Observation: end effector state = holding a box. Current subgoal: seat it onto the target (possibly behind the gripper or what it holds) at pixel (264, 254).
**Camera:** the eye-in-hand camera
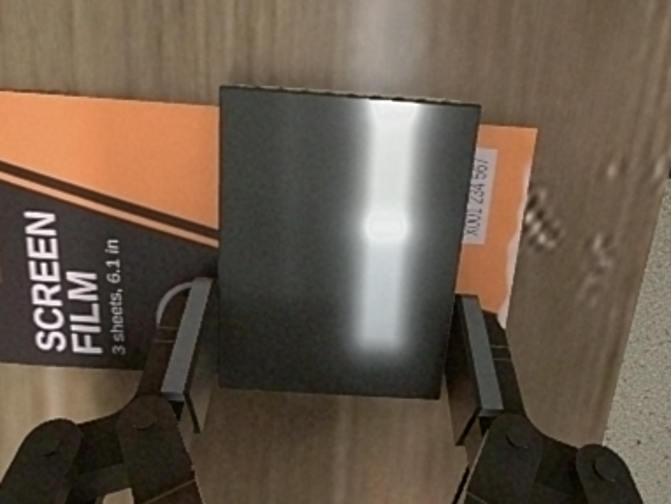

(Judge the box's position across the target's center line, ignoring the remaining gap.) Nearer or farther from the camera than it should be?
nearer

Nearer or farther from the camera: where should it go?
farther

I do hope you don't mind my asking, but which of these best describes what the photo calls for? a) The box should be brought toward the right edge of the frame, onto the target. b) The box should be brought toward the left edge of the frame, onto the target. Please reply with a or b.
b
